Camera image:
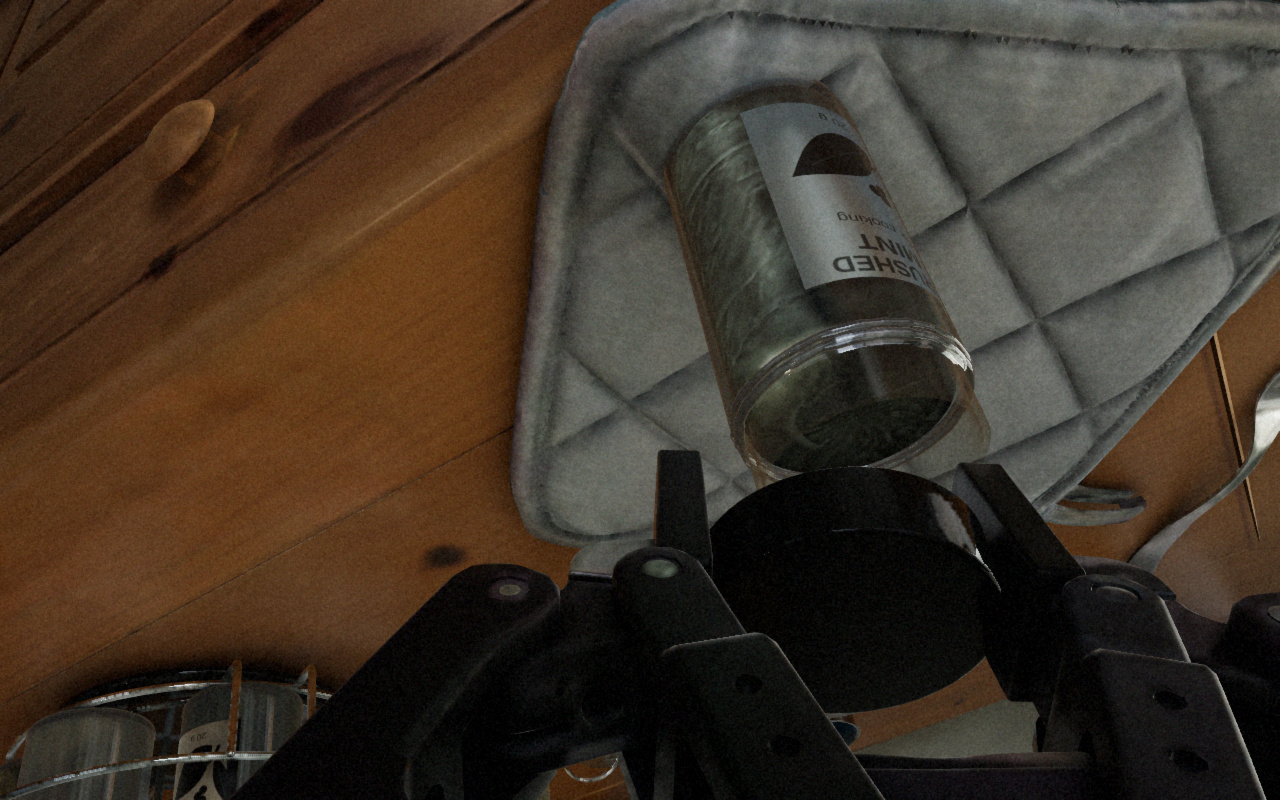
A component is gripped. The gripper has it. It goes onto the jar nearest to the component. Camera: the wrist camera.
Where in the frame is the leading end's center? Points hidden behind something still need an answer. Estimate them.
[838, 567]

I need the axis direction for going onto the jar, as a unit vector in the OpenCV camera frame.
[-0.15, -0.77, 0.62]

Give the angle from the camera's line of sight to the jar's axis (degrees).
59

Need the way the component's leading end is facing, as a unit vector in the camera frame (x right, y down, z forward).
[0.02, -0.65, 0.76]

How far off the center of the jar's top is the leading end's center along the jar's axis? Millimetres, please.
17.5 mm

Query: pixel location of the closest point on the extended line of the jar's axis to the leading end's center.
[907, 558]

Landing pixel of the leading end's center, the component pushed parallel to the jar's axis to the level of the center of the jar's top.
[809, 476]

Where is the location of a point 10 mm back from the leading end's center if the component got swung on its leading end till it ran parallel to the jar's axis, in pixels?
[857, 625]

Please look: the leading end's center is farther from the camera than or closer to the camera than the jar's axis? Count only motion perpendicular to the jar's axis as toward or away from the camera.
closer

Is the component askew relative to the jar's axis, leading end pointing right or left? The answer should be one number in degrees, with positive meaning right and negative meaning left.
6

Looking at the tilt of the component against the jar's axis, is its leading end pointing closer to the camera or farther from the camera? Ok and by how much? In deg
13° farther

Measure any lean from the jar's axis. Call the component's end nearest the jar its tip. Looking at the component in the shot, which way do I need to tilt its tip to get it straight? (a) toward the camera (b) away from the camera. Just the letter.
a

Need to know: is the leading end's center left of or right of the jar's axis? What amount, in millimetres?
10.5 mm left

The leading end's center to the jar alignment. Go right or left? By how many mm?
10.5 mm right
